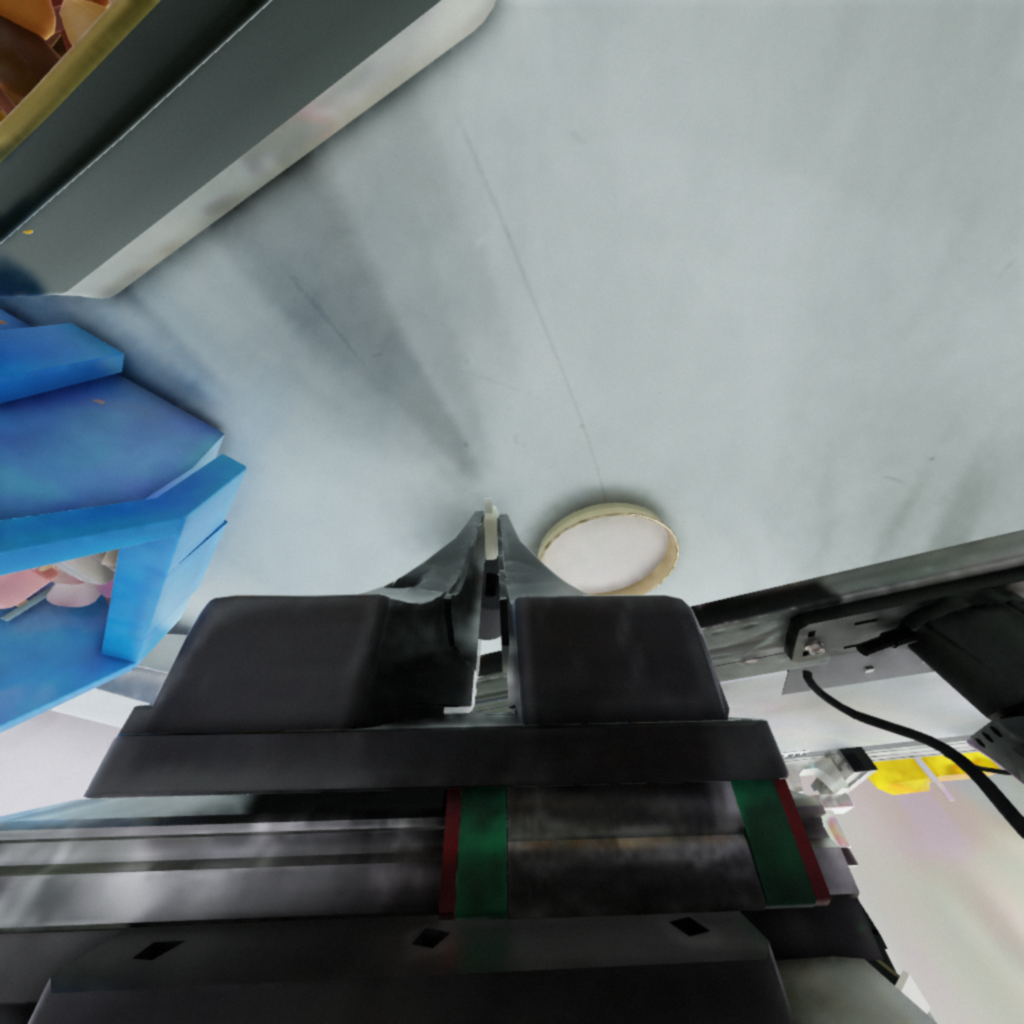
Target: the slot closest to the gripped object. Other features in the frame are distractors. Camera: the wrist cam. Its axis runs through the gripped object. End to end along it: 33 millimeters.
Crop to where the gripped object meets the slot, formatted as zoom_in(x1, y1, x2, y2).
zoom_in(410, 450, 580, 620)
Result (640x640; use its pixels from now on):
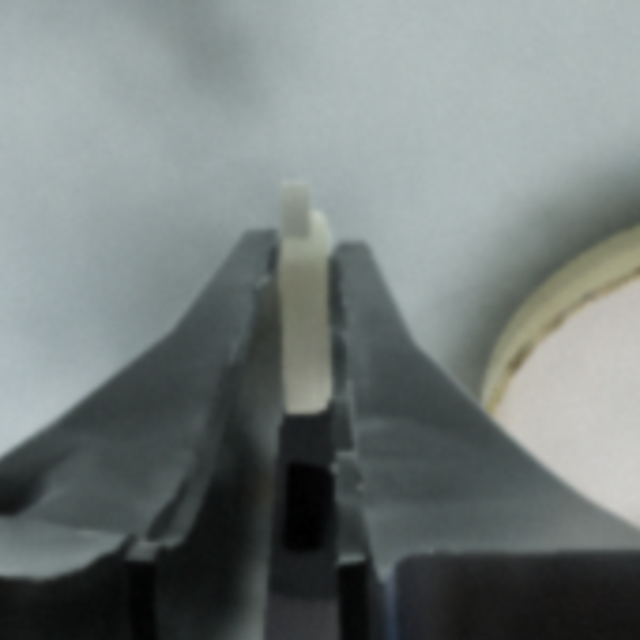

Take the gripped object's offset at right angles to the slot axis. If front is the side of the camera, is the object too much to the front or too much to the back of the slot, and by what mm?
Too much to the back, 1 mm.

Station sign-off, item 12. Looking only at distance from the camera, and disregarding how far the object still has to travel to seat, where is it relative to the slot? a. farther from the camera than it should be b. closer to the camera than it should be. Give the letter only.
a

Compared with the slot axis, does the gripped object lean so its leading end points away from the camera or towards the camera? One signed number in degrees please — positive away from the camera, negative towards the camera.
-8

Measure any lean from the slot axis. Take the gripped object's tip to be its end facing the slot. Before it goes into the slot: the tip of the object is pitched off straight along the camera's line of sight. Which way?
Toward the lens

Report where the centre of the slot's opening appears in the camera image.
(310, 506)

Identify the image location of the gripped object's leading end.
(309, 396)

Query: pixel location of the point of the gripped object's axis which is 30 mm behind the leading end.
(303, 204)

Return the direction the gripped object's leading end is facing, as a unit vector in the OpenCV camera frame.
[-0.01, 0.86, 0.51]

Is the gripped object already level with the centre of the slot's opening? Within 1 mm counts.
no

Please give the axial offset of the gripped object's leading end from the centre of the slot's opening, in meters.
0.022 m

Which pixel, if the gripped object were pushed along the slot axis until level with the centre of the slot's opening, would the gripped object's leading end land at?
(290, 495)
